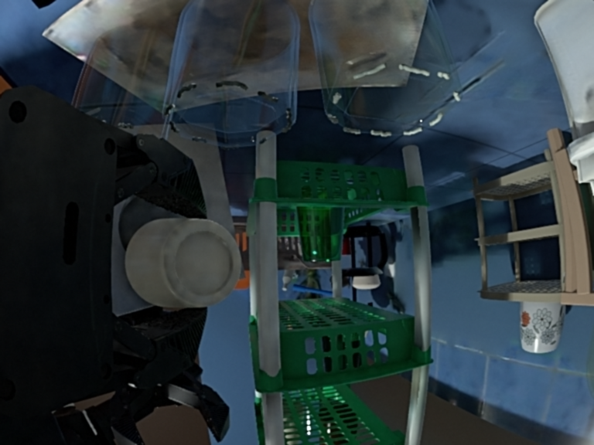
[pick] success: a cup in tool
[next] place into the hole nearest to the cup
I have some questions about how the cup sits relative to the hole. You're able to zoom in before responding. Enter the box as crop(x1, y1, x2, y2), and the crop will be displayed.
crop(40, 120, 310, 390)
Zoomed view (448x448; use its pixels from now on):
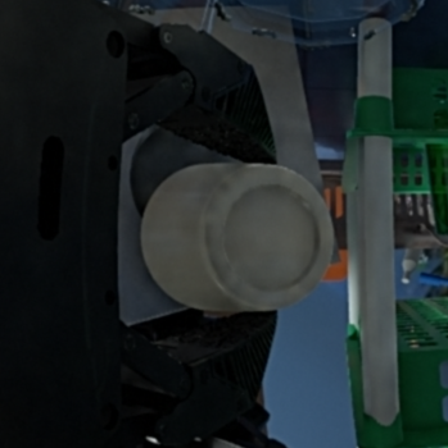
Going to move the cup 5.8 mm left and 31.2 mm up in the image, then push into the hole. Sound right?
Not yet. Tilt the cup's back end 4° left, pivoting on its leading end. Then make that move, and push it straight in.
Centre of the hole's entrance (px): (201, 176)
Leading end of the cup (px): (211, 237)
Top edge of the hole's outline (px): (208, 105)
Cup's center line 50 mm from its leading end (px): (243, 237)
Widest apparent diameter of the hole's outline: 146 px
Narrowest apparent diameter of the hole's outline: 138 px
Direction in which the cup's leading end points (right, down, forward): [-0.67, 0.13, 0.73]
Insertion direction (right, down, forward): [-0.62, 0.14, 0.78]
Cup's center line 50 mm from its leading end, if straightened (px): (235, 237)
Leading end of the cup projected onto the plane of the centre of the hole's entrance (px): (208, 237)
